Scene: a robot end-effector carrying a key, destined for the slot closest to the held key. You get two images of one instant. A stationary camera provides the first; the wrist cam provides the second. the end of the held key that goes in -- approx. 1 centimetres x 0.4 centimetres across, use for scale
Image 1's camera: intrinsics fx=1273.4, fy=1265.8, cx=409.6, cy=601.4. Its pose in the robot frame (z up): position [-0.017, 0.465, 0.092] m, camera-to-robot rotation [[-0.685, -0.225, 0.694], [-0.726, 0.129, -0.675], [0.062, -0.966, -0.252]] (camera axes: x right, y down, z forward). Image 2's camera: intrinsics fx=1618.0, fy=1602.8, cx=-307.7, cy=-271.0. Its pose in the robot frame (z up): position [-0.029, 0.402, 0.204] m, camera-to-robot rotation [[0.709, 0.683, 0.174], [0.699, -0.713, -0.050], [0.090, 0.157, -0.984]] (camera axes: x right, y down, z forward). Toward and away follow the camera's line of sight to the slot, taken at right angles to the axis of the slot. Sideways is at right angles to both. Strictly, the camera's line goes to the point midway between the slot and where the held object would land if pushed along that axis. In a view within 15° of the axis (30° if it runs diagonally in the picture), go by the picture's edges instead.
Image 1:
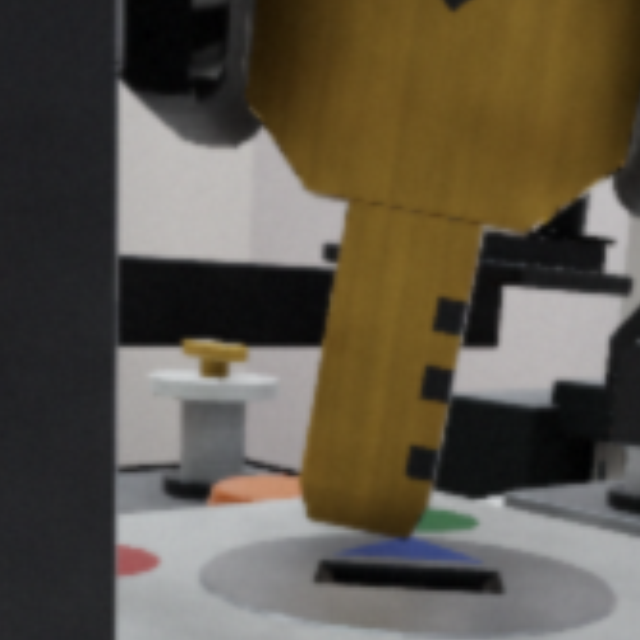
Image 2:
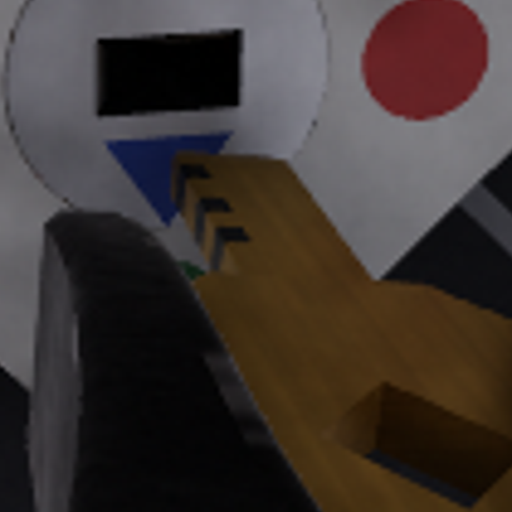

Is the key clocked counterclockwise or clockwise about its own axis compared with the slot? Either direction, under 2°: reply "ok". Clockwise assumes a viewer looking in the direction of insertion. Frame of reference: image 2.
clockwise
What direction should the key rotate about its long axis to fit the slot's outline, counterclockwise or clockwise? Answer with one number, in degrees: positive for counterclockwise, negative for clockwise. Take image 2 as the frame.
5
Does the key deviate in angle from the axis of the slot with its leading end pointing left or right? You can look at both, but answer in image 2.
right
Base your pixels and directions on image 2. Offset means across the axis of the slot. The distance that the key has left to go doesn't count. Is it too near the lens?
No
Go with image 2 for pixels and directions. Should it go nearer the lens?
Yes
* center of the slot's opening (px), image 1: [409, 576]
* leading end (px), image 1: [358, 529]
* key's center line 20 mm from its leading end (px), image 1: [407, 269]
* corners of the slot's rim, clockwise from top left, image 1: [328, 562], [490, 572], [495, 591], [322, 581]
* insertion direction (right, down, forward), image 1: [-0.06, 0.97, 0.25]
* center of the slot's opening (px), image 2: [168, 73]
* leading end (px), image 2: [218, 163]
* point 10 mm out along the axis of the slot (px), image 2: [214, 117]
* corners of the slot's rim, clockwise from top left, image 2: [102, 45], [234, 36], [233, 100], [102, 110]
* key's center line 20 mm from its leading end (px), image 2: [292, 278]
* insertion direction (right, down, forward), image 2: [-0.09, -0.16, 0.98]
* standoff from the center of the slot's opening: 1.6 mm
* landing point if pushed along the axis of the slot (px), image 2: [211, 155]
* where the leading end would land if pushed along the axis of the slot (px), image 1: [357, 549]
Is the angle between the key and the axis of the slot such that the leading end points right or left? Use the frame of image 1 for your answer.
left
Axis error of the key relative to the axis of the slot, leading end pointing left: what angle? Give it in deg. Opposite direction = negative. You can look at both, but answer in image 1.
7
